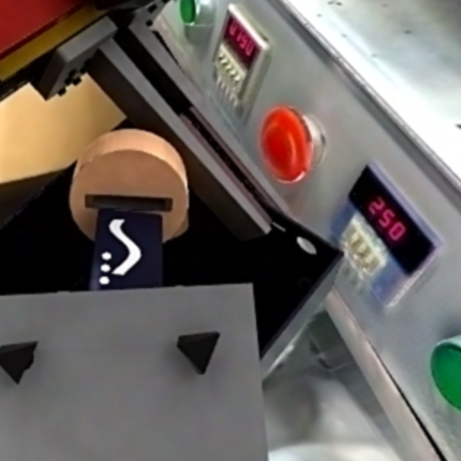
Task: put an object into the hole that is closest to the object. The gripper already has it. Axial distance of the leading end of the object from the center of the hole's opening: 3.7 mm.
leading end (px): (130, 212)
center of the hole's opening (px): (128, 202)
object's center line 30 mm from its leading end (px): (126, 279)
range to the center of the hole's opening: 21.1 cm
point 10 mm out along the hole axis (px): (127, 217)
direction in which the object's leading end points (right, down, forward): [0.01, -0.62, 0.78]
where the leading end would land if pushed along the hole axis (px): (130, 207)
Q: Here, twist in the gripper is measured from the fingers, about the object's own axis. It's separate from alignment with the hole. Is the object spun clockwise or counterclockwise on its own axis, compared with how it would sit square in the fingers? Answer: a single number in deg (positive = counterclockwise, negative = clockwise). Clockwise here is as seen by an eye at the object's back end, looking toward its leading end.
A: -7
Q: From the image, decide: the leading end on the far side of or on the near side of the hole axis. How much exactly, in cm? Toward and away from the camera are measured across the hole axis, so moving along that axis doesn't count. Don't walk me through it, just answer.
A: far side, 0.18 cm
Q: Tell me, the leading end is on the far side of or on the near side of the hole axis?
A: far side
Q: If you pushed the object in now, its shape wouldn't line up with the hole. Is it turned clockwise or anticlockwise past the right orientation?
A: It's turned clockwise past it.
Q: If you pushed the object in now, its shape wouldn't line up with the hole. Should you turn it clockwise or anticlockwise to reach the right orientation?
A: Turn it anticlockwise.
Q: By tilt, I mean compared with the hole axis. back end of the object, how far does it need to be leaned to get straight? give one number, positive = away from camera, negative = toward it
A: -13°
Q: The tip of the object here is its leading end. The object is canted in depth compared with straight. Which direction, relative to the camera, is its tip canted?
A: Toward the camera
